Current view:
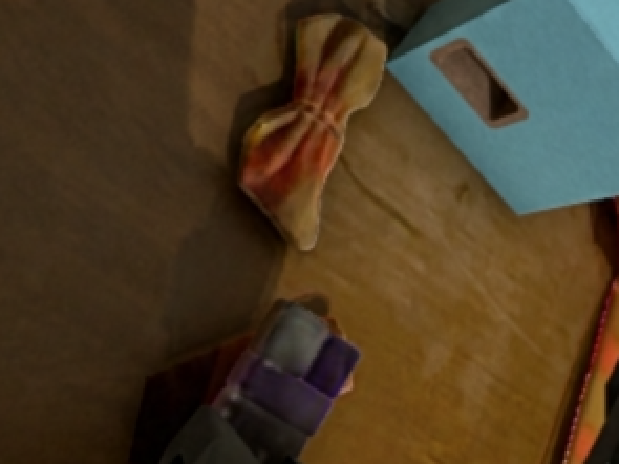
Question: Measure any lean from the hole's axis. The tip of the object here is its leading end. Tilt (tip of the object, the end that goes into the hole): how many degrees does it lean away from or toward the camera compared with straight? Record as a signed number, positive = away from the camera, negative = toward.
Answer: -15.8°
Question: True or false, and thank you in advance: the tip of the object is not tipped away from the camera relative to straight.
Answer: True
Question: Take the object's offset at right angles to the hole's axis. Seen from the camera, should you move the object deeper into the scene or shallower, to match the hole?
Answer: Deeper
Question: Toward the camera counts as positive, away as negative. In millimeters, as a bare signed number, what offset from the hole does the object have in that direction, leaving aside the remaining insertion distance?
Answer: 7
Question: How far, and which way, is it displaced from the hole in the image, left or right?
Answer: 4 mm right
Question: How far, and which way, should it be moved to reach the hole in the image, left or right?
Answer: 4 mm left
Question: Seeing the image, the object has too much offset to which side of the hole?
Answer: The right
